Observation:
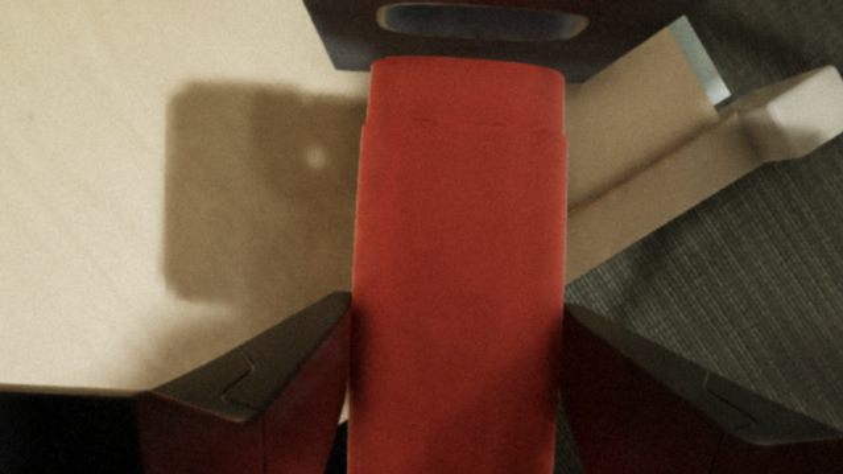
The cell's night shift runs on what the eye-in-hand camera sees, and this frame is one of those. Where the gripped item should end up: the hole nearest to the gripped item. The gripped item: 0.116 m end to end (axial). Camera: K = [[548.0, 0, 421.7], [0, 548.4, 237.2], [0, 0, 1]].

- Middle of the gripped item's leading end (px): (466, 78)
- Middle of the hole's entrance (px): (480, 23)
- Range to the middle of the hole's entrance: 13.2 cm
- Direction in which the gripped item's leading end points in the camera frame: [0.06, -0.98, 0.17]
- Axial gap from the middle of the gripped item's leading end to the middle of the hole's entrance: 14 mm
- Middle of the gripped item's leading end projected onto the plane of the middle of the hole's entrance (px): (469, 13)
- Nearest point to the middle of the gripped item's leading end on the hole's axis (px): (477, 85)
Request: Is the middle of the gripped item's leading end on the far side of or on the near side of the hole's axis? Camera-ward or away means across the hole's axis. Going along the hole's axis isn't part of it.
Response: Near side
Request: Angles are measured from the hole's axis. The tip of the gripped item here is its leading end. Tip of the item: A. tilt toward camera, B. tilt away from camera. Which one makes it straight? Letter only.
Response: A
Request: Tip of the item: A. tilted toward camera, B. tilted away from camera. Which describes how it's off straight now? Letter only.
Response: B
